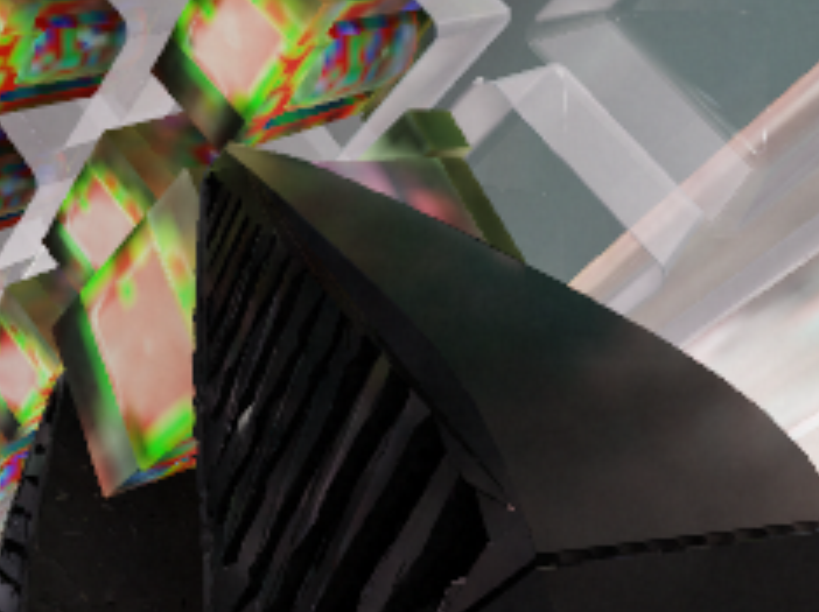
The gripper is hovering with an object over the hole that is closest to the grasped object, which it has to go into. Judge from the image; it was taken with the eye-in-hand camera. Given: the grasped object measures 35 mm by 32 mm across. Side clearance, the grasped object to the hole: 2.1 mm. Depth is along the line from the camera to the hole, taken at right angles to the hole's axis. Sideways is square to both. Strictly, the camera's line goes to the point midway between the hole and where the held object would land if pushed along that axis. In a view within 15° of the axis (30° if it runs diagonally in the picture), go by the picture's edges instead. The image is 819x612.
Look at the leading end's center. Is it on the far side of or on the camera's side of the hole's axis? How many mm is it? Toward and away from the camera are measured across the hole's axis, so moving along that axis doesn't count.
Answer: Camera's side, 0.5 mm

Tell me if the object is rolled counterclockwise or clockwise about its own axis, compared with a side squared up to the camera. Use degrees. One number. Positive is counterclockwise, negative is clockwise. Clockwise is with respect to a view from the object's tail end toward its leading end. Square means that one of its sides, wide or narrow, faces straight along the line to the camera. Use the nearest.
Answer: +21

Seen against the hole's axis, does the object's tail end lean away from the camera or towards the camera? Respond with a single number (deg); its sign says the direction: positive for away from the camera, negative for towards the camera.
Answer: +1

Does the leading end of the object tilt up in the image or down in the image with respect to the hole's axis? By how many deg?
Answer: Down, 14°
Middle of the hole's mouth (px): [485, 253]
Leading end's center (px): [456, 274]
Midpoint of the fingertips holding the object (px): [179, 252]
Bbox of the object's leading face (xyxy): [357, 135, 580, 413]
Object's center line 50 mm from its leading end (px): [160, 337]
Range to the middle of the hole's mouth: 13.5 cm
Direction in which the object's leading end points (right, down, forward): [0.67, 0.02, 0.74]
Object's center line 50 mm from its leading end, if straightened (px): [219, 447]
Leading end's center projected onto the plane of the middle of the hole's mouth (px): [488, 251]
